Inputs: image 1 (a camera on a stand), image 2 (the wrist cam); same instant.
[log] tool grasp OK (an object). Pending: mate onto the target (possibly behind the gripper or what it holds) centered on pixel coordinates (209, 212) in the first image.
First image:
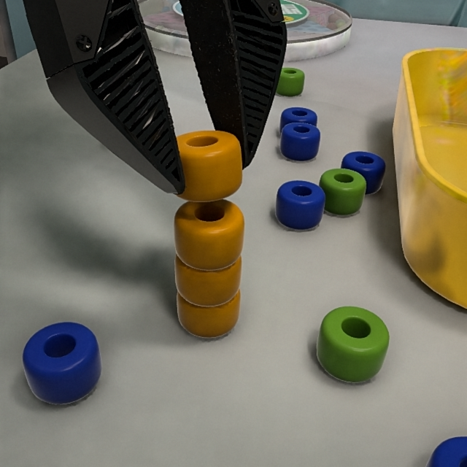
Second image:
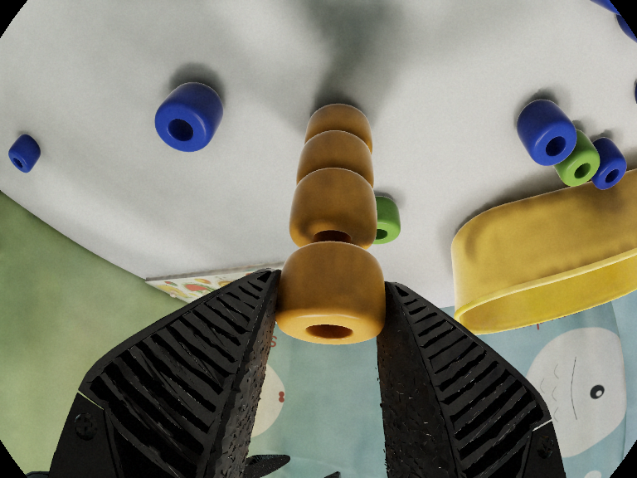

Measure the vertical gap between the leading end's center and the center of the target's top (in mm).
9.8 mm
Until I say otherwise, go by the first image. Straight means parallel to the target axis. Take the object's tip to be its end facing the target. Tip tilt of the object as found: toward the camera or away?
As found, the tip is tilted 6° toward the camera.
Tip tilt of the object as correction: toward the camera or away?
As correction, the tip should be tilted 6° away from the camera.
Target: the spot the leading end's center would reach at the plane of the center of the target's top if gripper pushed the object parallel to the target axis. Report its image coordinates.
[206, 209]
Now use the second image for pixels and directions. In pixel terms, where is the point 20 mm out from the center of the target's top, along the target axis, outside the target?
[328, 304]
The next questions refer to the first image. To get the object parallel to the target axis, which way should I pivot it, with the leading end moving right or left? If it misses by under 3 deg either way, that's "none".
Left
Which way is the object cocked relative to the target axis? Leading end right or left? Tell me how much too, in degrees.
Right, 6 deg
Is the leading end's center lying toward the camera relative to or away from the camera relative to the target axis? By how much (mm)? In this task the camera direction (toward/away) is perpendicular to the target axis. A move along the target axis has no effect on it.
Away, 2.0 mm
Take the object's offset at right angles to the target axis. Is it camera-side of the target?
No.
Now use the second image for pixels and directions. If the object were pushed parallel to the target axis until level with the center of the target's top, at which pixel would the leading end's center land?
[334, 237]
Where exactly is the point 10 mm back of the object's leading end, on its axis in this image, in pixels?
[331, 299]
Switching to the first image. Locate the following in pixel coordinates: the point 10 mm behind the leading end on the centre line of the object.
[204, 164]
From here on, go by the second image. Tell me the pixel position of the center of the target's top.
[332, 240]
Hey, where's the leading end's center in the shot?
[332, 267]
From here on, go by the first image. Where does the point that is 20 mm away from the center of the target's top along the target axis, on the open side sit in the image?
[209, 167]
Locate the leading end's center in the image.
[206, 188]
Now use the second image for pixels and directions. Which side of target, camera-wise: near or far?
Near.
